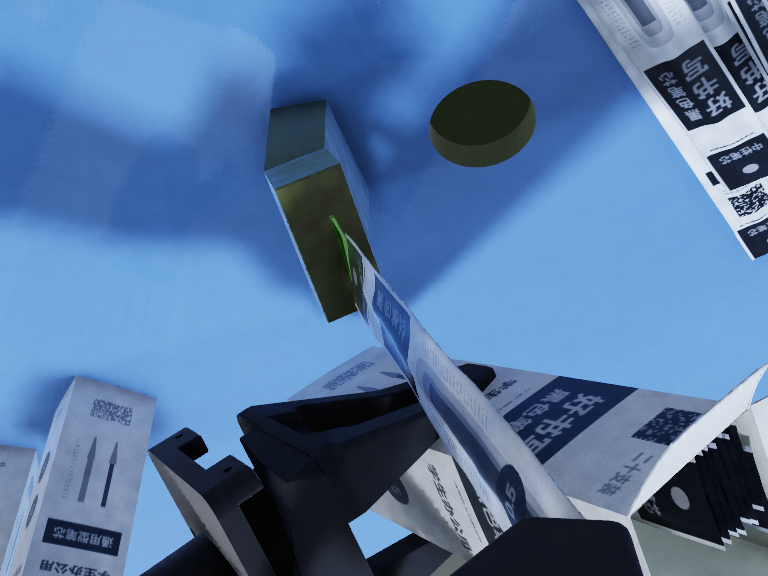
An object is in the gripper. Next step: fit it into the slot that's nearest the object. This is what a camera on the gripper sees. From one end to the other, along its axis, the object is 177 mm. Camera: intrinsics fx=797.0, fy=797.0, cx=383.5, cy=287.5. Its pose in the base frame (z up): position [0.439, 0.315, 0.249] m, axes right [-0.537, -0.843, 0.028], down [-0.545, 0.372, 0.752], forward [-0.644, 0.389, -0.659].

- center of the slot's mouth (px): [348, 255]
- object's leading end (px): [350, 269]
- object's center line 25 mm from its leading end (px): [367, 292]
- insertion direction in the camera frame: [-0.26, -0.35, 0.90]
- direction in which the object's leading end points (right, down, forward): [-0.24, -0.30, 0.92]
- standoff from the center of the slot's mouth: 0.51 cm
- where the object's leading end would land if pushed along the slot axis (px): [347, 264]
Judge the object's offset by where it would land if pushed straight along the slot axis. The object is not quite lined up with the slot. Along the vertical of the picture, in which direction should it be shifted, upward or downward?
Upward
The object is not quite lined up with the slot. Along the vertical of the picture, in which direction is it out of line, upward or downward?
Downward
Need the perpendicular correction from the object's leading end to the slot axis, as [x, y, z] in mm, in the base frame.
[2.1, -2.1, -1.7]
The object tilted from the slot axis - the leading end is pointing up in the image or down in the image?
down
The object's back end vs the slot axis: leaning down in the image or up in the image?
up
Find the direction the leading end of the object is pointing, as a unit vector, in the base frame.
[-0.30, 0.45, -0.84]
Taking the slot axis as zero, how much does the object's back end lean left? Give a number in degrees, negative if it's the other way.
1.2
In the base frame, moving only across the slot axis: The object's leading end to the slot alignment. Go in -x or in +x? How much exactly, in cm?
0.21 cm +x
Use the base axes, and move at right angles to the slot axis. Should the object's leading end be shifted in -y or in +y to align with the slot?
-y
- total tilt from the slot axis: 3.3°
